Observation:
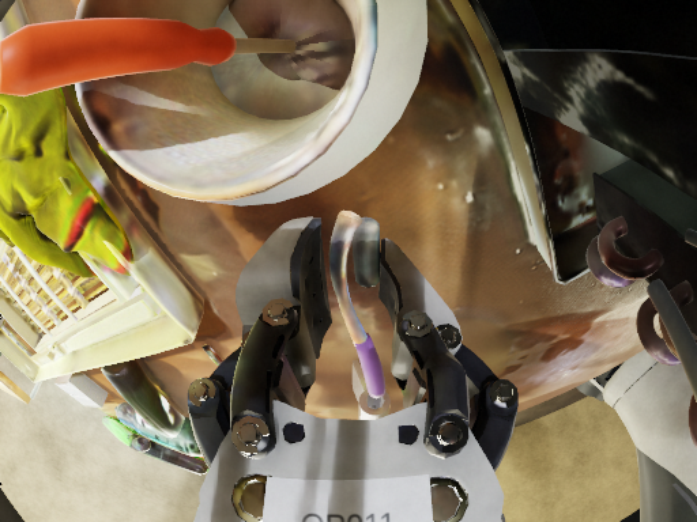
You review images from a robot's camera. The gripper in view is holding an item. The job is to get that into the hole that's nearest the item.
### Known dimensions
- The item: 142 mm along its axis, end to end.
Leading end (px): [376, 390]
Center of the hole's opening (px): [374, 401]
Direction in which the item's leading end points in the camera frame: [0.16, 0.77, 0.61]
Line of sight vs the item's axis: 28°
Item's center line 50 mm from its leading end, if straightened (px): [381, 349]
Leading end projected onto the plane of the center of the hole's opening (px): [375, 404]

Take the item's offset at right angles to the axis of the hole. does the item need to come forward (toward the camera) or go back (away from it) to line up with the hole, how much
back, 3 mm

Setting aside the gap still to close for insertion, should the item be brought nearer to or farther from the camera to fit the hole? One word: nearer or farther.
farther

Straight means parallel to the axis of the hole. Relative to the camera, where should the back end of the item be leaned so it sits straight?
Away from the camera

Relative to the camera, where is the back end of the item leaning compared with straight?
Toward the camera

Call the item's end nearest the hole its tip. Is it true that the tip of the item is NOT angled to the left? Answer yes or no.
yes

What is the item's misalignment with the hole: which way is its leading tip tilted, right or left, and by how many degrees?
Right, 8 degrees
